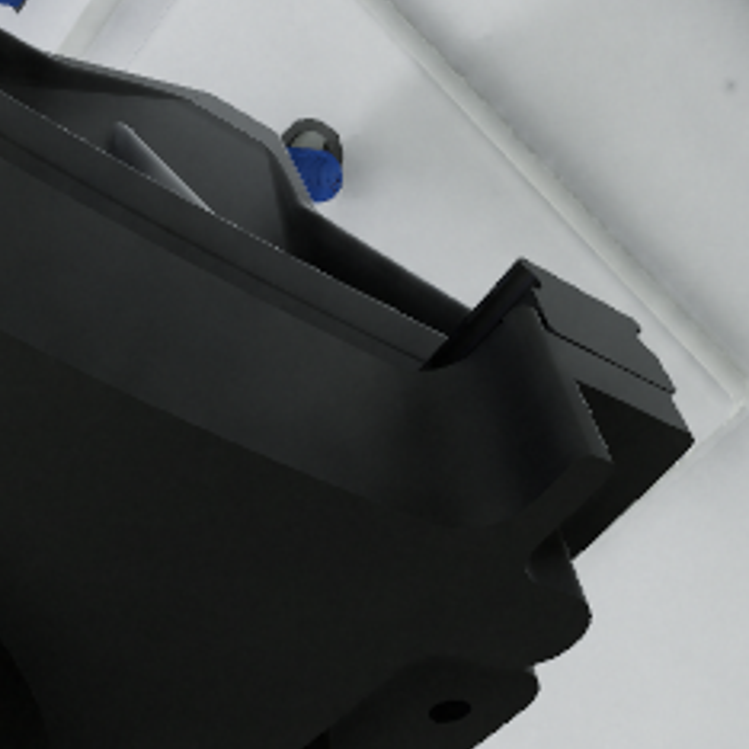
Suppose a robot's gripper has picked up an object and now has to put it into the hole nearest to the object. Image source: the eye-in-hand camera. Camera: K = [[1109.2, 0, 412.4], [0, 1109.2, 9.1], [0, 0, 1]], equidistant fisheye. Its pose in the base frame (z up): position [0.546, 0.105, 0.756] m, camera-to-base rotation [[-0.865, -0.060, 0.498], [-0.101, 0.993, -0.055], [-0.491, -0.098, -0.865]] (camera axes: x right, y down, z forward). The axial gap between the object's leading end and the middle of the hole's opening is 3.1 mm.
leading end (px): [319, 176]
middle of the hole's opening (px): [308, 159]
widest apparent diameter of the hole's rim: 57 px
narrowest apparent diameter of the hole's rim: 46 px
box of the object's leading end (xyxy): [297, 149, 342, 203]
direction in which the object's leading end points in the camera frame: [0.47, 0.15, 0.87]
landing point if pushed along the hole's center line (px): [331, 175]
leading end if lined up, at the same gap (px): [296, 159]

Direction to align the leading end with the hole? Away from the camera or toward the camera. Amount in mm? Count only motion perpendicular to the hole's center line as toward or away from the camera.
away, 4.1 mm

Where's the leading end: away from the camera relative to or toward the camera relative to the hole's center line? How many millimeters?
toward, 4.1 mm

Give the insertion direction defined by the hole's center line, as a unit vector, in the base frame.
[0.00, 0.00, -1.00]

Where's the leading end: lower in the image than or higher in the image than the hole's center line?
lower

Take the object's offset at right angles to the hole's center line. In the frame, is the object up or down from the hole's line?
It's down from the line in the frame.

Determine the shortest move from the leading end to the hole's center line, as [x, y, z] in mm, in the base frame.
[4.5, -2.0, 0.0]

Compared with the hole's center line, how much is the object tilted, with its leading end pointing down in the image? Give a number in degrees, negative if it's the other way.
2.6

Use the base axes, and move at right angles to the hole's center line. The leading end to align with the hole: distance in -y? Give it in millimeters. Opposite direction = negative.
2.0
